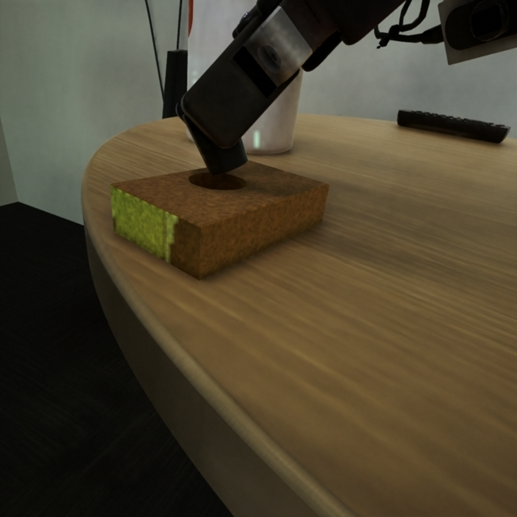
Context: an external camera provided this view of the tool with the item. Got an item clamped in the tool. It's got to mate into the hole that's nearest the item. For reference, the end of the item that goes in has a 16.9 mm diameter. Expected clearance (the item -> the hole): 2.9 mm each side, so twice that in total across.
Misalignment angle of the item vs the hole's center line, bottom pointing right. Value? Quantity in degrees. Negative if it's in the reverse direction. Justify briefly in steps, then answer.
Bottom at (229, 168)
10 mm back along its center line: (219, 142)
If it were straight, that would be at (231, 141)
The difference has a component of 12.0 px left
At about 2.71 px/mm, that's 12.0 / 2.71 = 4.4 mm
Its top leans asin(4.4 / 10) = 26° that way, so its bottom points right
Answer: 26
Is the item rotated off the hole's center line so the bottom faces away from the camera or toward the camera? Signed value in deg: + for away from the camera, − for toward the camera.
-6
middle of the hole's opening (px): (218, 180)
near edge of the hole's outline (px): (217, 190)
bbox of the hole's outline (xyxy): [188, 172, 247, 190]
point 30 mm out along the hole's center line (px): (223, 96)
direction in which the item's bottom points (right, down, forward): [0.35, 0.85, 0.39]
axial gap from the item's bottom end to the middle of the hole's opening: 5.3 mm
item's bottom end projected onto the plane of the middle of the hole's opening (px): (228, 181)
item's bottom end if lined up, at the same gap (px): (218, 167)
